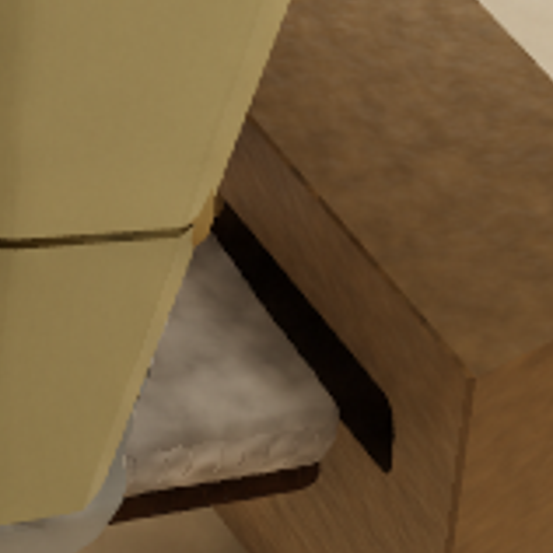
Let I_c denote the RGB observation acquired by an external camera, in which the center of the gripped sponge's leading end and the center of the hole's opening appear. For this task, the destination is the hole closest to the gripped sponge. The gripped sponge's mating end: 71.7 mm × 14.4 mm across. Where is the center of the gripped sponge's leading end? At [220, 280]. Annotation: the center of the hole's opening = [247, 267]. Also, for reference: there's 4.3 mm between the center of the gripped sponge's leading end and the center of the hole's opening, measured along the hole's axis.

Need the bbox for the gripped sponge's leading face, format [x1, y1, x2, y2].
[97, 93, 357, 481]
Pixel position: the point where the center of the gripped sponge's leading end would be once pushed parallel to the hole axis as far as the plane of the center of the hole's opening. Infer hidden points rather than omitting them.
[248, 269]
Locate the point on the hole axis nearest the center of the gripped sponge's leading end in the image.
[219, 278]
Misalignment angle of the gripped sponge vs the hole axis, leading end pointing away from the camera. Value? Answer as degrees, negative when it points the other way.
14.0
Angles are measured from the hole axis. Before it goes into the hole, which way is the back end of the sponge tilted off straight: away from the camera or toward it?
The back end is tilted 14.0° toward the camera.
